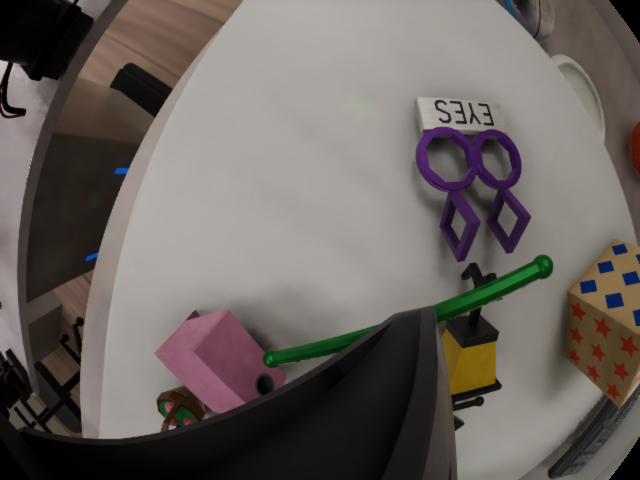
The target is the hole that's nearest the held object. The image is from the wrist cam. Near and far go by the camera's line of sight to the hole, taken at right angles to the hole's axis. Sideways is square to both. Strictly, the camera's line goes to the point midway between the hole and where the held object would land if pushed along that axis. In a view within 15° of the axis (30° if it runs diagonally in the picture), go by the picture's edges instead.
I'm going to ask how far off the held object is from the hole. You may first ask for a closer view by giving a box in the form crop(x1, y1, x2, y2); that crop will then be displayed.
crop(230, 290, 380, 440)
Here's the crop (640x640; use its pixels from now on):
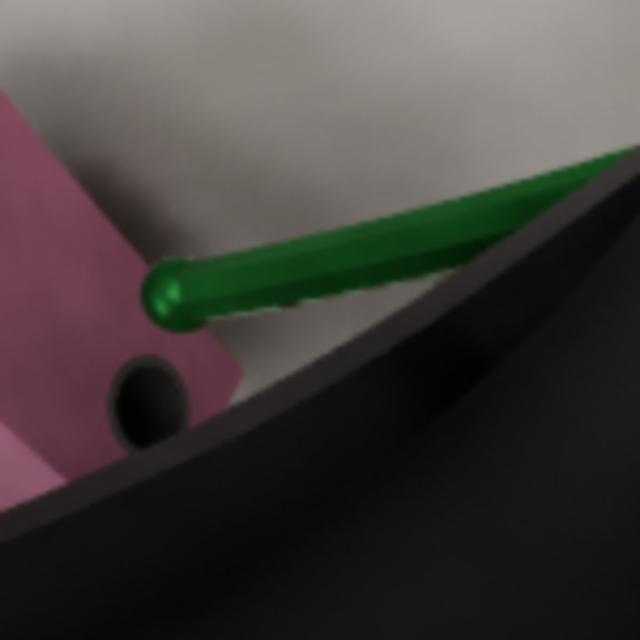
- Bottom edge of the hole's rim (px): x=154, y=452
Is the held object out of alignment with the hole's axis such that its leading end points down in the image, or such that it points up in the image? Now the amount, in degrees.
Down, 3.9 degrees
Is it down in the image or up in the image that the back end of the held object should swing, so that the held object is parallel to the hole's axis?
Down
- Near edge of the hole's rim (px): x=116, y=411
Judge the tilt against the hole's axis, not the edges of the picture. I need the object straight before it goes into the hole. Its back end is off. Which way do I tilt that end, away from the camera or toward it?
Toward the camera.
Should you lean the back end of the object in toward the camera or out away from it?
toward
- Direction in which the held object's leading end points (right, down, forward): [-0.85, 0.39, 0.37]
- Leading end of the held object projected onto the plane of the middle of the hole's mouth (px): x=121, y=303
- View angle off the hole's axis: 43.5 degrees
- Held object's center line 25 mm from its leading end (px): x=475, y=230
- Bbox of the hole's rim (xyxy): [116, 365, 182, 452]
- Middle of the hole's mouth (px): x=150, y=408
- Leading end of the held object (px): x=150, y=300
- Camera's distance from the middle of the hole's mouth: 8.2 cm
